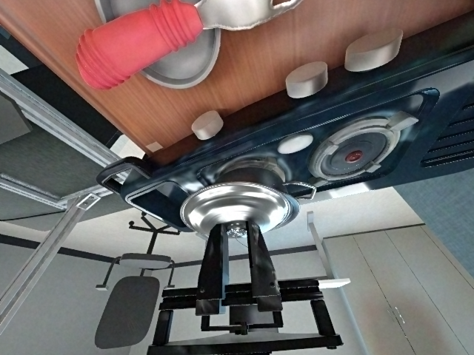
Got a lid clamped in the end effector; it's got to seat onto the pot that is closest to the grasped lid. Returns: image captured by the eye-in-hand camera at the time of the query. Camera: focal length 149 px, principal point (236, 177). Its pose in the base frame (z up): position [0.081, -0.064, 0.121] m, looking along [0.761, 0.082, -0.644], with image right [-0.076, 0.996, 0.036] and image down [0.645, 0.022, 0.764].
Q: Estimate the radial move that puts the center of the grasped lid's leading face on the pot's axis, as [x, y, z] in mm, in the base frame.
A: [17.9, 16.1, 0.0]
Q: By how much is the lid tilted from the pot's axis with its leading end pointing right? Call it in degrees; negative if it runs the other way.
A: -1
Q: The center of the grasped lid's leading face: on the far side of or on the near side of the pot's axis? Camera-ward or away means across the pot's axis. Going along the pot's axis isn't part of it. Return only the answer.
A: Near side
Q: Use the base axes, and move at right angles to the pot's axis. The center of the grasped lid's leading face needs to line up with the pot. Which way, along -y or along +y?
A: +y
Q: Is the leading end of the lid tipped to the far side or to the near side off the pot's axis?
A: Far side
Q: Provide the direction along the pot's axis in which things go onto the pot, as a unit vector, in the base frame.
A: [0.00, 0.00, -1.00]
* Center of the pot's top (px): (250, 216)
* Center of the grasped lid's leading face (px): (235, 214)
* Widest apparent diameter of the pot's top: 100 px
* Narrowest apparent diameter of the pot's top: 45 px
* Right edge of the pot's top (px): (299, 213)
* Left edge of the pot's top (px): (201, 219)
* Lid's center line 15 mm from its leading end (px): (236, 230)
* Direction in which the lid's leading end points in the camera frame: [-0.05, -0.73, 0.68]
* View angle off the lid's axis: 61°
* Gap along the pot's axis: 6 mm
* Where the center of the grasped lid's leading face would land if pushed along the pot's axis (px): (235, 208)
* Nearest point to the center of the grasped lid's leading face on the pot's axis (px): (250, 222)
